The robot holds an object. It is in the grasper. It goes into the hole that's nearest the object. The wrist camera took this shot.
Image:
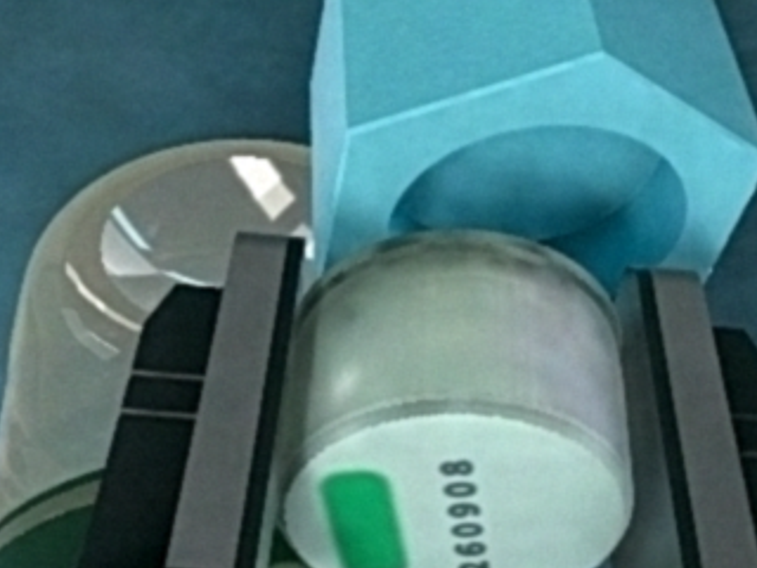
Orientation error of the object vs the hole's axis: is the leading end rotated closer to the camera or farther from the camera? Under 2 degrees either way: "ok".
Farther
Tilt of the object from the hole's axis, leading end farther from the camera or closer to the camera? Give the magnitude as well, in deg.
Farther, 7 degrees
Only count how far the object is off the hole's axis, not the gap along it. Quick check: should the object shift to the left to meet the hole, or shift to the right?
It should shift to the right.
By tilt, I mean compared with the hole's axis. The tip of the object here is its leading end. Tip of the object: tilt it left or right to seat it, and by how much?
Left by 5°
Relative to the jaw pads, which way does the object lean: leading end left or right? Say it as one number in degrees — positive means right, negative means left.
0
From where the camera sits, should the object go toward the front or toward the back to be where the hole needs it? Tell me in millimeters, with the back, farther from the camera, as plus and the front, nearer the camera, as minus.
+7.3 mm
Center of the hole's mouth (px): (538, 229)
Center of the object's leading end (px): (456, 344)
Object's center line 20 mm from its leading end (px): (454, 519)
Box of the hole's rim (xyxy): [387, 124, 687, 319]
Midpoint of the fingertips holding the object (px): (457, 356)
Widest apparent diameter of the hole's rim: 303 px
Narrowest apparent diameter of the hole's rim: 189 px
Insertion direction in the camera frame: [-0.12, -0.68, 0.72]
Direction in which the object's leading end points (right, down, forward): [-0.02, -0.60, 0.80]
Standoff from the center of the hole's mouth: 18.8 mm
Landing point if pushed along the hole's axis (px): (441, 203)
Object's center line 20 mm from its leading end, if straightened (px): (477, 530)
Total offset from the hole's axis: 12.9 mm
